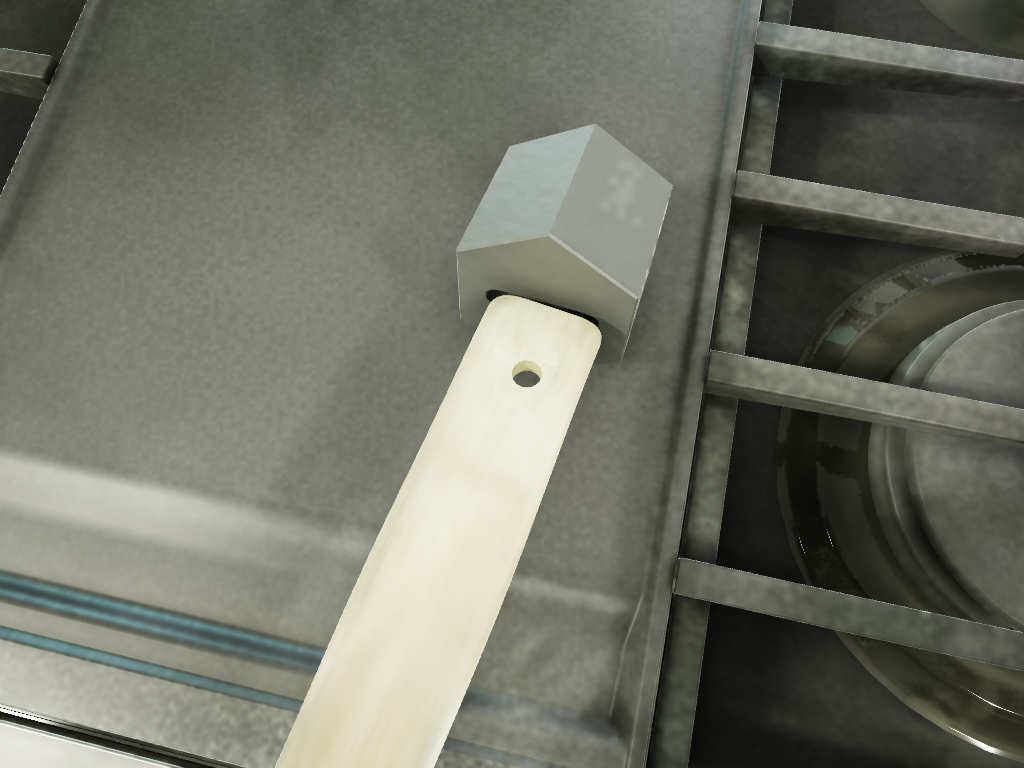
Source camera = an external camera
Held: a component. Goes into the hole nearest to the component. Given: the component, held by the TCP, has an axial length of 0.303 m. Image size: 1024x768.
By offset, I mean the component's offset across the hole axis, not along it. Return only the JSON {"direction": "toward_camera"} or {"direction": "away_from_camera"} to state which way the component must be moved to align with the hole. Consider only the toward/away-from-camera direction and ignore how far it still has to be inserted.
{"direction": "away_from_camera"}
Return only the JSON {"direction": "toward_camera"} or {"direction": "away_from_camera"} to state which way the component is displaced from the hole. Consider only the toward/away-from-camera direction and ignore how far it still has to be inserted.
{"direction": "toward_camera"}
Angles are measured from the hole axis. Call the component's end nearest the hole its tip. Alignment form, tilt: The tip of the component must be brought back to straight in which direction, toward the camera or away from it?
The tip must be brought back 7.0° away from the camera.
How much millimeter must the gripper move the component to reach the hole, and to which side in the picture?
1.8 mm to the left
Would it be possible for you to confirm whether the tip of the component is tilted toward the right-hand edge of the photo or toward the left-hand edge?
It is tilted toward the right-hand edge.
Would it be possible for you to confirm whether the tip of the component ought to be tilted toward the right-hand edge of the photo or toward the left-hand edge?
It ought to be tilted toward the left-hand edge.
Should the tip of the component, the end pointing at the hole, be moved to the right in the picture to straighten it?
No
